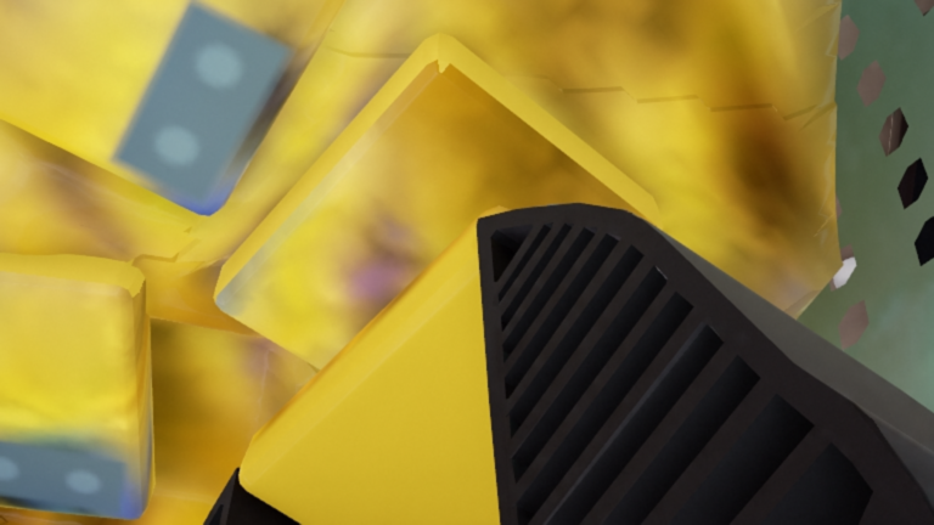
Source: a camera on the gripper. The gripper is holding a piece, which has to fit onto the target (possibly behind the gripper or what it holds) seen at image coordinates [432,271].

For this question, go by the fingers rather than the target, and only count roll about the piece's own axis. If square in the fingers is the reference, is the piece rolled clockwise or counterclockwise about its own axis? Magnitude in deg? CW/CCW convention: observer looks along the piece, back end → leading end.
clockwise, 1°
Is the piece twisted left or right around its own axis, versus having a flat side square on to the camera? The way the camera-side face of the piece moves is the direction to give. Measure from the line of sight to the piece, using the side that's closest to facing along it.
right
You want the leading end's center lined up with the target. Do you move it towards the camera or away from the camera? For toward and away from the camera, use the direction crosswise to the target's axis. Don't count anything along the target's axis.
towards
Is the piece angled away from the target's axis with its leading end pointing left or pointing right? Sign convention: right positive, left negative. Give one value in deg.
8
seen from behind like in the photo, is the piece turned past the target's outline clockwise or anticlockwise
anticlockwise
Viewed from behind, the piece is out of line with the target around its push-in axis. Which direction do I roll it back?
Clockwise
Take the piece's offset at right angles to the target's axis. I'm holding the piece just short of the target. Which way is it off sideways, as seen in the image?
Right.
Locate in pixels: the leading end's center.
(493, 417)
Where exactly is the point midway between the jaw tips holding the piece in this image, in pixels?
(463, 401)
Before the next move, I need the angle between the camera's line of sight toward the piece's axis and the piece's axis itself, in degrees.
44°
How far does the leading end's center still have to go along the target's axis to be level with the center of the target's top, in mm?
17.2 mm
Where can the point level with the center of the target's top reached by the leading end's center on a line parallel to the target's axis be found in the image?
(490, 306)
